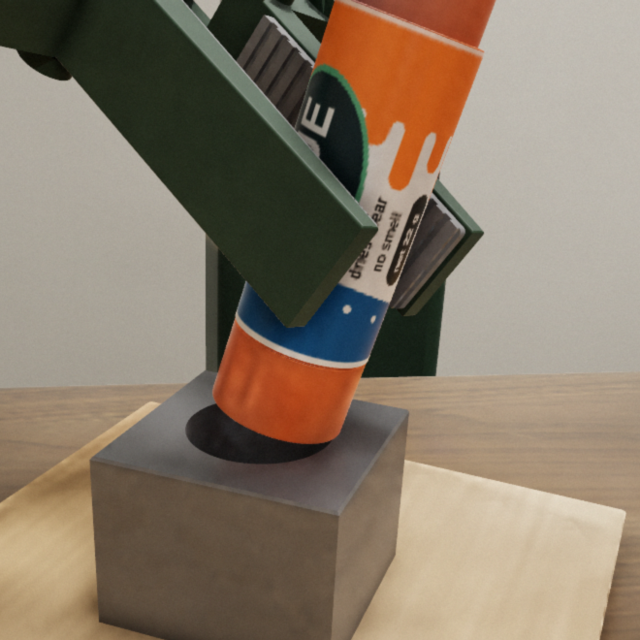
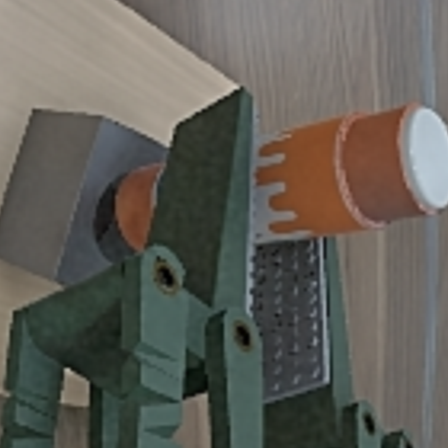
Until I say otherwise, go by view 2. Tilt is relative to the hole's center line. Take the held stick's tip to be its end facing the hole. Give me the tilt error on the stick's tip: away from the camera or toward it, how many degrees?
Away from the camera, 5.2°
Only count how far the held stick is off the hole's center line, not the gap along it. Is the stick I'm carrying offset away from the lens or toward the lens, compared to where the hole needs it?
It's offset away from the lens.
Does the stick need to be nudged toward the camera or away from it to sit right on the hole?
Toward it
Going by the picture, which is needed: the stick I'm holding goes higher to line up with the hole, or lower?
lower
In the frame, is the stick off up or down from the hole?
up
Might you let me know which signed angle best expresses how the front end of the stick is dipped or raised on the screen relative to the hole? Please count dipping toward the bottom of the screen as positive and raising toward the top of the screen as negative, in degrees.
+14.8°
